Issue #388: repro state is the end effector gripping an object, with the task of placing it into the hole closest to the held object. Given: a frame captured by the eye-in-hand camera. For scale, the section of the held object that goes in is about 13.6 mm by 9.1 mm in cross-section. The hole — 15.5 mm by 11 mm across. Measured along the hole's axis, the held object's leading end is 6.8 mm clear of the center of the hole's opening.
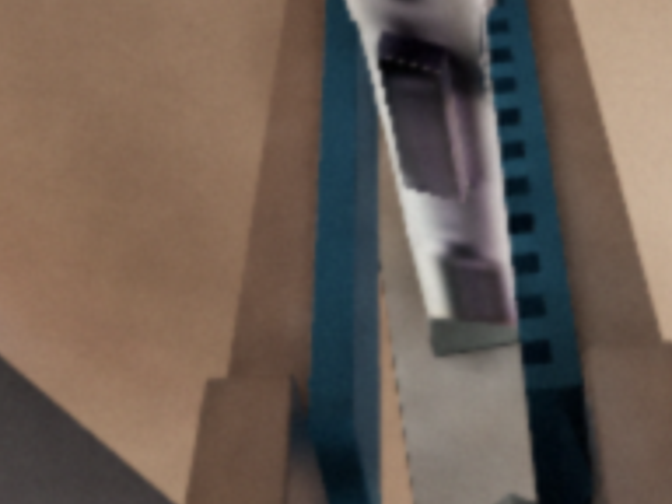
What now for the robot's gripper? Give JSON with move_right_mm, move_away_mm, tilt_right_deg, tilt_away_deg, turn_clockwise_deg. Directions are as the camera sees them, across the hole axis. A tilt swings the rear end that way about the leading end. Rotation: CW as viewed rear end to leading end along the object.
{"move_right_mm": -0.6, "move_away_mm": -0.3, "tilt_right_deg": -1, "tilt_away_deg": 1, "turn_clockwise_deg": -17}

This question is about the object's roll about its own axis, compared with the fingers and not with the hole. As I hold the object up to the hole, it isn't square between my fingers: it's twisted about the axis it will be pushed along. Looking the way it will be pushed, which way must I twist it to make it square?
Counterclockwise
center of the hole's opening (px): (477, 314)
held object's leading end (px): (478, 295)
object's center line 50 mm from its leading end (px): (456, 150)
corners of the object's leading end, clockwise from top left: (437, 262), (527, 272), (520, 330), (428, 319)
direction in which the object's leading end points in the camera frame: [0.11, 0.50, 0.86]
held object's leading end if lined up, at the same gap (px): (474, 298)
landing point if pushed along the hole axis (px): (481, 311)
